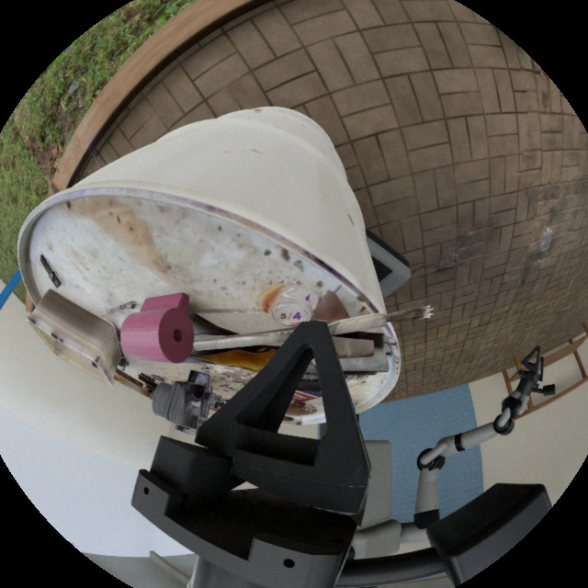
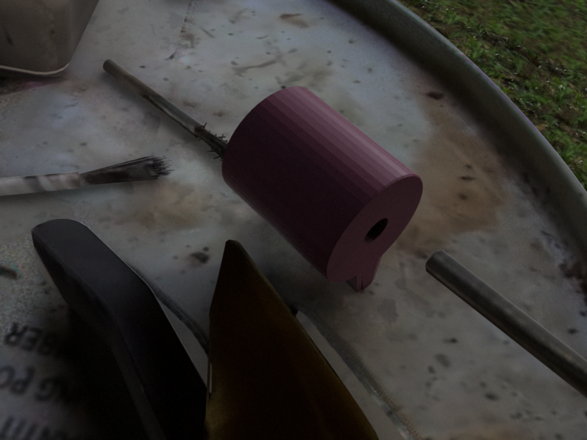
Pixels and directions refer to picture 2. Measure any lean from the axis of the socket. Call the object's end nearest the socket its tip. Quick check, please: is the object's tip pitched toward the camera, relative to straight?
Yes

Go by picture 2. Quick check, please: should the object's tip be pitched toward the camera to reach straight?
No

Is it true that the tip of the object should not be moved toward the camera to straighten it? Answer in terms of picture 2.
Yes

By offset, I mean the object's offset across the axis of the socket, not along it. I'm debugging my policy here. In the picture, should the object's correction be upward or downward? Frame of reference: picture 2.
Downward

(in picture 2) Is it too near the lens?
Yes

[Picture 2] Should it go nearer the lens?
No
